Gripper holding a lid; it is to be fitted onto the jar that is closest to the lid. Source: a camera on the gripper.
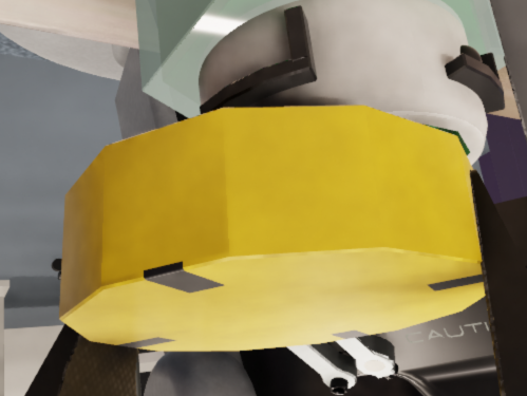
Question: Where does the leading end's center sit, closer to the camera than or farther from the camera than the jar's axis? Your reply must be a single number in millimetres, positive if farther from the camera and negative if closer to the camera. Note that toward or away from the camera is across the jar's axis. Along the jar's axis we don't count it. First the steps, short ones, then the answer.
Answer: Leading end at (280, 204), jar at (351, 175)
Gap along the axis ≈ 3.5 mm
Pushed straight on, it lands at (277, 184)
Its miss has a component of 1.8 px closer to the camera
Scale that way ≈ 2.09 px/mm
Offset = 1.8 / 2.09 = 0.9 mm
So: -0.9
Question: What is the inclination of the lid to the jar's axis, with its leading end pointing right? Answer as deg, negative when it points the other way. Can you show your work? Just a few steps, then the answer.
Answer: Leading end at (280, 204)
10 mm back along its center line: (285, 264)
If it were straight, that would be at (288, 265)
The difference has a component of 2.9 px left
At about 6.43 px/mm, that's 2.9 / 6.43 = 0.5 mm
Its back end leans asin(0.5 / 10) = 3° that way, so its leading end points right
So: 3
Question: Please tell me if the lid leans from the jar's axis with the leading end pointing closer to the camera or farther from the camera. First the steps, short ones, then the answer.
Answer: If it were straight, the lid would be seen about 72° from end-on
It's seen about 68° from end-on
Its back end leans 72 - 68 = 4° closer to the camera, so its leading end points farther from the camera
So: Farther
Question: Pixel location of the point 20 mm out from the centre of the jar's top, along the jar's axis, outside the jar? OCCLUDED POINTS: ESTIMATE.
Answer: (372, 294)
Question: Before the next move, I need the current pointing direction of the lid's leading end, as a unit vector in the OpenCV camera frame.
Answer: [-0.11, -0.93, 0.34]
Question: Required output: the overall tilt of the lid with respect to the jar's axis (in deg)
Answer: 5°
